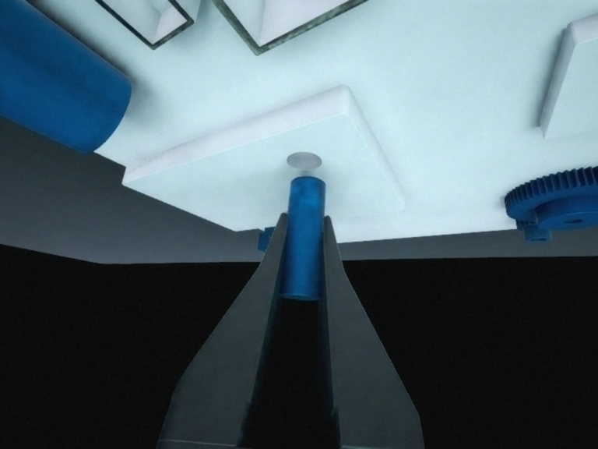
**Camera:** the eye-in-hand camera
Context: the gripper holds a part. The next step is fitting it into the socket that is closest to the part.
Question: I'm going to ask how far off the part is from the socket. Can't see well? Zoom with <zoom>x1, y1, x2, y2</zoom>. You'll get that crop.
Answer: <zoom>170, 140, 440, 410</zoom>
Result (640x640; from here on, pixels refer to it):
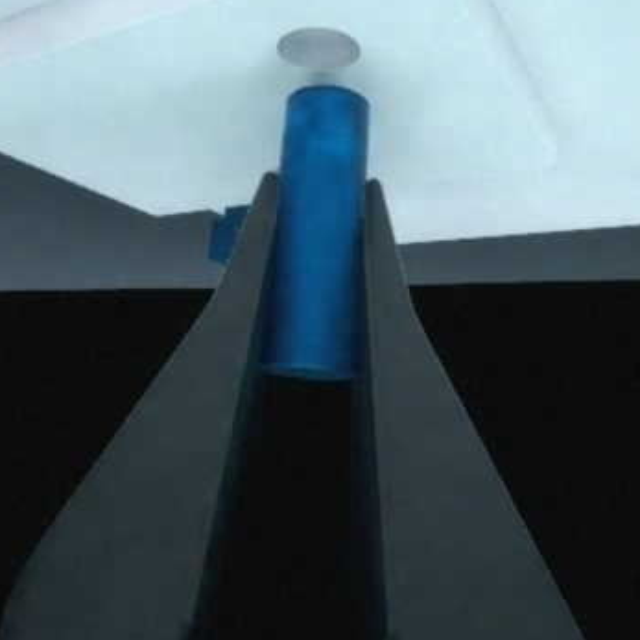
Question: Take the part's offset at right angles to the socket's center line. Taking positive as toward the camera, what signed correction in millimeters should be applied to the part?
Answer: -7.3 mm
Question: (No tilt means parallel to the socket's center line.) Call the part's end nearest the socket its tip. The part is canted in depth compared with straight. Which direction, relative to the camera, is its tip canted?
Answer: Away from the camera
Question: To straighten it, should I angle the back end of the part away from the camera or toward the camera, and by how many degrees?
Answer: Away from the camera, 3 degrees
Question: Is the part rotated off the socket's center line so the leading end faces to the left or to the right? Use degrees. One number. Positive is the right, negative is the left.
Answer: 1
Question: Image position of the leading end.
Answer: (328, 104)
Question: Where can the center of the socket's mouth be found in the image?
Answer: (318, 50)
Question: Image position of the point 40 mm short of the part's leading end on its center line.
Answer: (312, 315)
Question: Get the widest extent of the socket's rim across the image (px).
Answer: 83 px
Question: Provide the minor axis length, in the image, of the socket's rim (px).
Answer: 43 px
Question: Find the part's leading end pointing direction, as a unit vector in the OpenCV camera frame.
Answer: [0.08, -0.93, 0.35]
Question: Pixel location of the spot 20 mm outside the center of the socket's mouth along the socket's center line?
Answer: (312, 140)
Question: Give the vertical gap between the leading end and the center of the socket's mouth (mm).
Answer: 15.6 mm
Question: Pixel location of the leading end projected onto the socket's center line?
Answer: (314, 120)
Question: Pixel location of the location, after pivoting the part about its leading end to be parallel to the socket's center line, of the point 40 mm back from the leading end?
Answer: (315, 317)
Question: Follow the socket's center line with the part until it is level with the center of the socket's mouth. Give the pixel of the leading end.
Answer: (332, 32)
